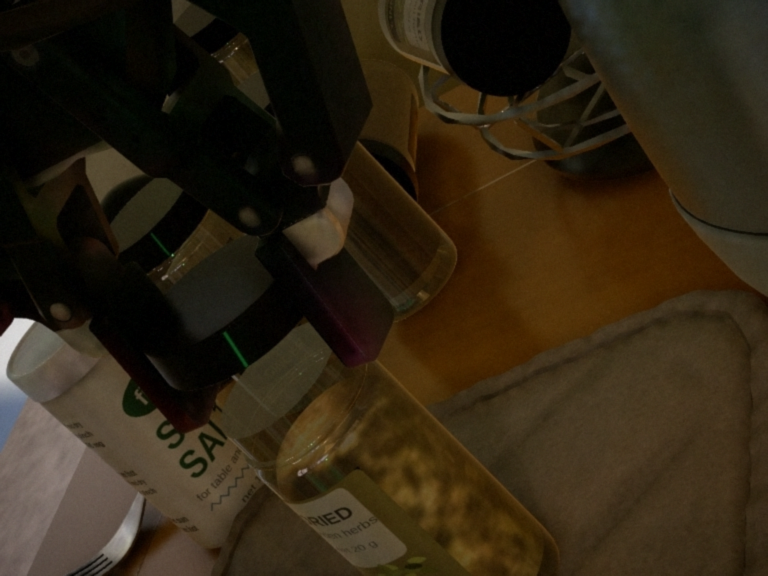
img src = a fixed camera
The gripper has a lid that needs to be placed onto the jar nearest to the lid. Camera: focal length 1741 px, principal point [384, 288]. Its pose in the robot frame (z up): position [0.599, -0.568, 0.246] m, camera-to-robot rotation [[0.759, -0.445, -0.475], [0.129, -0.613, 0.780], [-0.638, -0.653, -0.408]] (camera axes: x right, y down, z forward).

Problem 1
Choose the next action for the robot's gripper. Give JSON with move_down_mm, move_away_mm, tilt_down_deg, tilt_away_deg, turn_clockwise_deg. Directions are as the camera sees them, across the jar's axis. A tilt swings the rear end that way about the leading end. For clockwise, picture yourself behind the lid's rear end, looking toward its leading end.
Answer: {"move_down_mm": 3.8, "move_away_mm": 4.4, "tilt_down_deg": 7, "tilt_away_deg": 1, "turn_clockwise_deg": 0}

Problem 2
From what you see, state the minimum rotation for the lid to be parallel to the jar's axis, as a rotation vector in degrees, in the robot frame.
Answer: [3, -6, 0]

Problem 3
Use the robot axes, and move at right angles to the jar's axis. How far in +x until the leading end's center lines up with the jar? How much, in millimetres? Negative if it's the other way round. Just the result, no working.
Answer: -5.7

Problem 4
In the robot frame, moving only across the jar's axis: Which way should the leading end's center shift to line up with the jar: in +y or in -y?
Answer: +y

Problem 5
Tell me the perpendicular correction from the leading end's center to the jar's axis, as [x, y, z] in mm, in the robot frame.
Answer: [-5.7, 1.4, 0.0]

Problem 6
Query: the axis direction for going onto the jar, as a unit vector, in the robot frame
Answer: [0.00, 0.00, -1.00]

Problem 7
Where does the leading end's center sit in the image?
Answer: [243, 324]

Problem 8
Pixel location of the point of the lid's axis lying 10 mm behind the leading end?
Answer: [217, 292]

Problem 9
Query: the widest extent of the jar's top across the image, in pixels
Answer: 151 px

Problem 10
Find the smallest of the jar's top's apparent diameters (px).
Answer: 61 px

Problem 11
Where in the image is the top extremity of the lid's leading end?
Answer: [315, 263]

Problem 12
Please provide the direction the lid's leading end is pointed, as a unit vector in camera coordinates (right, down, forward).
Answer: [0.54, 0.73, 0.42]

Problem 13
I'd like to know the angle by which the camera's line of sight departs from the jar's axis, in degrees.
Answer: 66 degrees

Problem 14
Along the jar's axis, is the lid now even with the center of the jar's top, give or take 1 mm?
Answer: no

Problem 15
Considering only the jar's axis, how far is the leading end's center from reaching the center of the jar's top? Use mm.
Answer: 17.3 mm

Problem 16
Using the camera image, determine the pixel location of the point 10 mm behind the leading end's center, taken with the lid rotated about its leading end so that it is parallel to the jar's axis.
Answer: [213, 295]

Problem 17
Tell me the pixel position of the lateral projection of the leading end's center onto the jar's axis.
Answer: [226, 331]

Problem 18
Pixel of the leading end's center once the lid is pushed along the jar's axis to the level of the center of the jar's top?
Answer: [293, 372]
